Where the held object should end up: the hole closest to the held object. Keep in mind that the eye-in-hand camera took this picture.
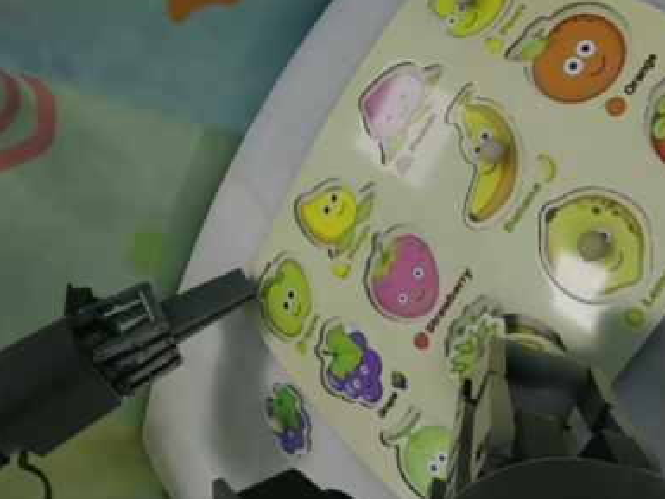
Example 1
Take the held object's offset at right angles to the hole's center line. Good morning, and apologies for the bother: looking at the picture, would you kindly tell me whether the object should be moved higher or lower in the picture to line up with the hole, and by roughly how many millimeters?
Higher, by 7 mm

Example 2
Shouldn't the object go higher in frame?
Yes

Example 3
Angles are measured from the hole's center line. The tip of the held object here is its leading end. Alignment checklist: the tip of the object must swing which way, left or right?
right

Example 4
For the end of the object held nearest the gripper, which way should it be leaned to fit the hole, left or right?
left

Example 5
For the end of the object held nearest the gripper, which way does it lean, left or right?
right

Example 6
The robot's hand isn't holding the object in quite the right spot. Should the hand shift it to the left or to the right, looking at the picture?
It should shift it to the left.

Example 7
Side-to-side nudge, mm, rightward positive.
-5 mm

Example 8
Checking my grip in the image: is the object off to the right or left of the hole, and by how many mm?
Right, 5 mm
